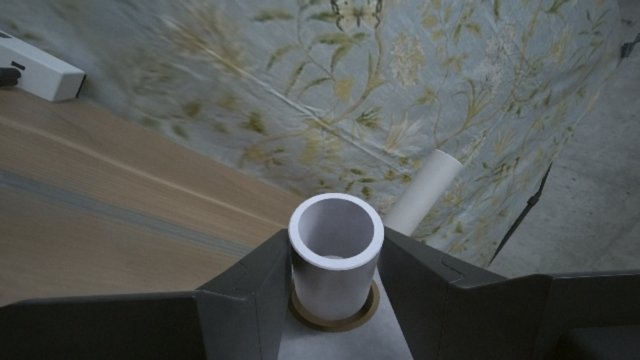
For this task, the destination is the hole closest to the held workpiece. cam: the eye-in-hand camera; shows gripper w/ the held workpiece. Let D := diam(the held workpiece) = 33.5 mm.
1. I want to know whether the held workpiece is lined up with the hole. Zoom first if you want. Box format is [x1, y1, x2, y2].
[230, 150, 440, 360]
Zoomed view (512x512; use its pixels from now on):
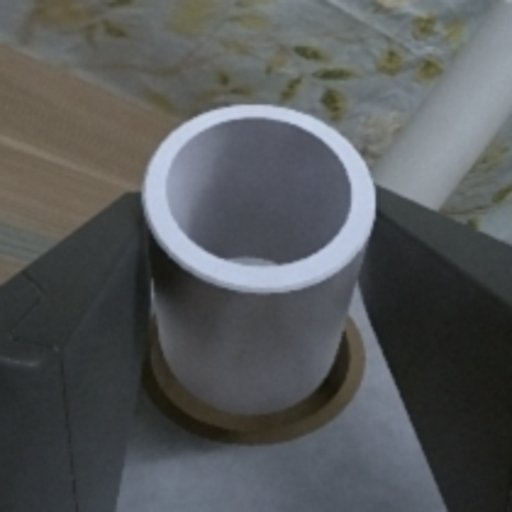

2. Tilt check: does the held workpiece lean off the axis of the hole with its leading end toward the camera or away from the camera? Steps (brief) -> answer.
If it were straight, the held workpiece would be seen about 48° from end-on
It's seen about 27° from end-on
Its rear end leans 48 - 27 = 21° toward the camera, so its leading end points away from the camera
Answer: away

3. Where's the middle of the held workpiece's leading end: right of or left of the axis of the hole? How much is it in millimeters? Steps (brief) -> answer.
Leading end at (248, 320), hole at (250, 344)
Gap along the axis ≈ 8.3 mm
Pushed straight in, it lands at (249, 355)
Its miss has a component of 0.7 px left
Scale that way ≈ 5.17 px/mm
Offset = 0.7 / 5.17 = 0.1 mm
Answer: left, 0.1 mm

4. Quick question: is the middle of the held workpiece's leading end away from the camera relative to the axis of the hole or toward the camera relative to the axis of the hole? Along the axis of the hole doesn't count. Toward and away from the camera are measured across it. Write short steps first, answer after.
Leading end at (248, 320), hole at (250, 344)
Gap along the axis ≈ 8.3 mm
Pushed straight in, it lands at (249, 355)
Its miss has a component of 10.5 px toward the camera
Scale that way ≈ 3.91 px/mm
Offset = 10.5 / 3.91 = 2.7 mm
Answer: toward

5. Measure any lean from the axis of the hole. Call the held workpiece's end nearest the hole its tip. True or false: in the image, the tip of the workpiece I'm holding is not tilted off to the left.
False

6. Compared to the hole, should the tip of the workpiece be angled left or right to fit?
Right.

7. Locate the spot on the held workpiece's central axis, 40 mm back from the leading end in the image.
(258, 187)

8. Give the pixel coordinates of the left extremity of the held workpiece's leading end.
(158, 320)

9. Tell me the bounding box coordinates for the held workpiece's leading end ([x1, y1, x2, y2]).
[158, 243, 338, 416]

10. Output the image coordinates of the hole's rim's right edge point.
(349, 343)

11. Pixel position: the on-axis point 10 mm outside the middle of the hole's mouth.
(248, 303)

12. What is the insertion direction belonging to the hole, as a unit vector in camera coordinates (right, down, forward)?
[0.04, 0.94, 0.35]

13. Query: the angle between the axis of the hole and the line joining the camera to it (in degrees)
46 degrees

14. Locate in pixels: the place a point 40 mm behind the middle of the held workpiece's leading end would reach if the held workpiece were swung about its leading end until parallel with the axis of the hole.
(241, 126)

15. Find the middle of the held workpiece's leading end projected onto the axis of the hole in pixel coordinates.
(248, 310)

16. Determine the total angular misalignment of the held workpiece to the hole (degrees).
22 degrees
